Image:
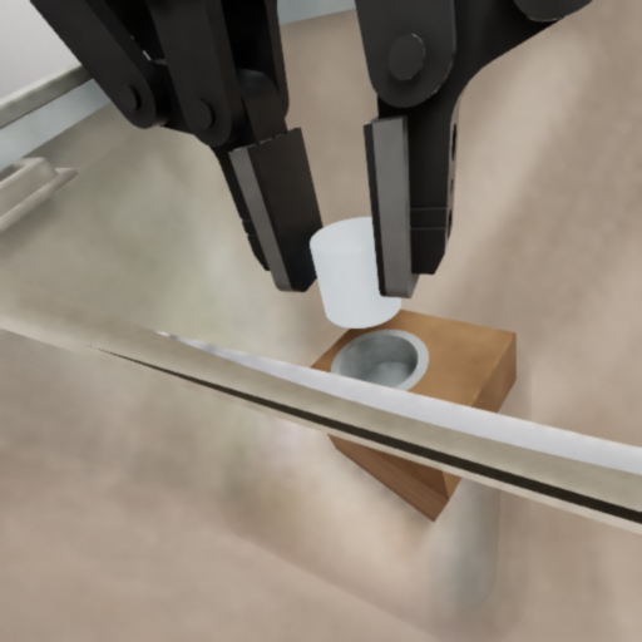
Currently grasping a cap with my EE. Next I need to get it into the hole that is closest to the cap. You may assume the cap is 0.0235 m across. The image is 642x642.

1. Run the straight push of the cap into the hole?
No. Tilt the cap's tail end 8 deg left, pivoting on its leading end. Move the cap 1.9 mm to the near side. Then slide it straight in.
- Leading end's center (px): (362, 305)
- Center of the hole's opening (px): (377, 361)
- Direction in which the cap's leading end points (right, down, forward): [0.20, 0.80, 0.56]
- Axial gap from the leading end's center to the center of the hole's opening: 22.3 mm
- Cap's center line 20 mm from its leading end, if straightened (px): (343, 247)
